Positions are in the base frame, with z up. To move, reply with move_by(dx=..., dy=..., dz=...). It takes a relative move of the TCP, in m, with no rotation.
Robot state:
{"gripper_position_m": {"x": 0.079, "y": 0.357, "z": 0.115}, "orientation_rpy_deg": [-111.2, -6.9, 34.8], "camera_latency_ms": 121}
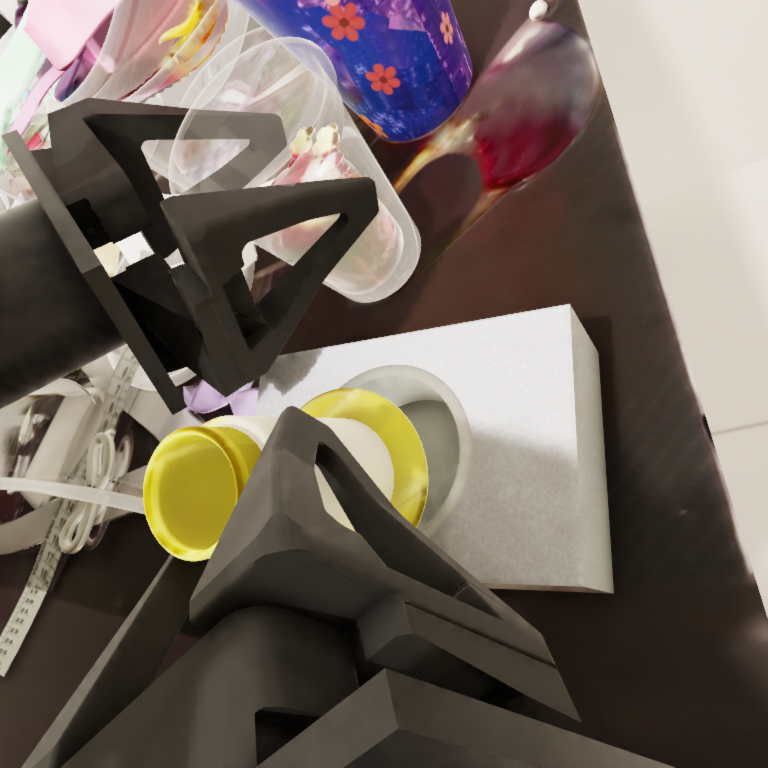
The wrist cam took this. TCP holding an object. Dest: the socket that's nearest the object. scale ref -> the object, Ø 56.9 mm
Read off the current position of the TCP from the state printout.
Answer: {"x": 0.079, "y": 0.357, "z": 0.115}
